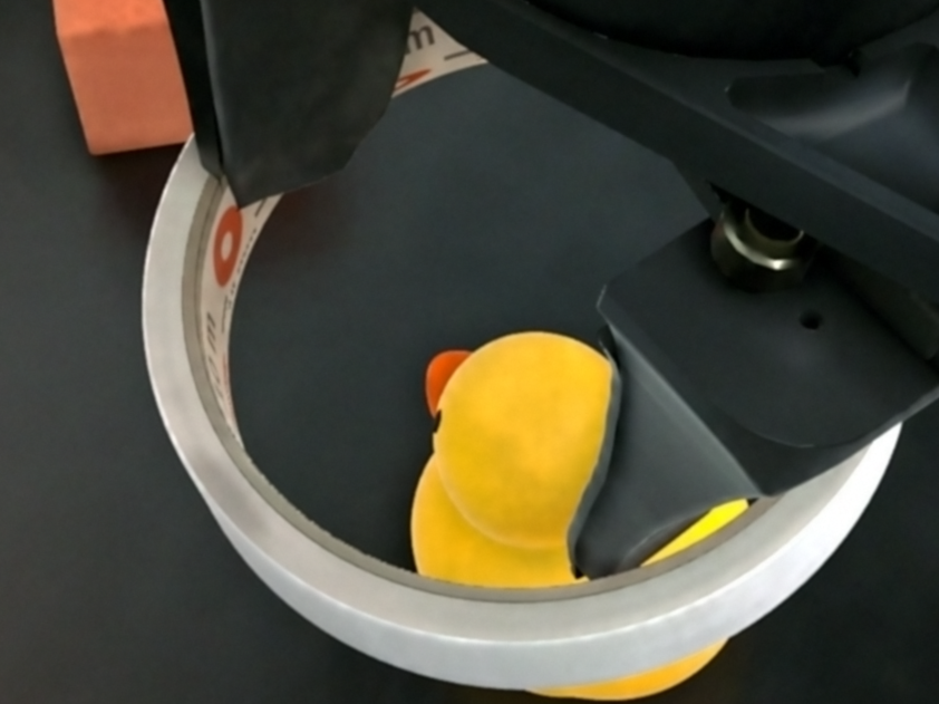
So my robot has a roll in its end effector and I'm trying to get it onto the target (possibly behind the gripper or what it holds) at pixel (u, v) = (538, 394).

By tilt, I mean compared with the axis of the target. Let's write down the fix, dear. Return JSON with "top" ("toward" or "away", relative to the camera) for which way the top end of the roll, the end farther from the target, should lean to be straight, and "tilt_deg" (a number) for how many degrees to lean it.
{"top": "away", "tilt_deg": 4}

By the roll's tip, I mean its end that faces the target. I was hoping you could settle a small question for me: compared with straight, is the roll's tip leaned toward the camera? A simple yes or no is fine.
No

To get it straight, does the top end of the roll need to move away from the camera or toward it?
Away

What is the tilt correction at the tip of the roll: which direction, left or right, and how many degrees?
Left, 5°

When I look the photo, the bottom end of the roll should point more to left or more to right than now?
left
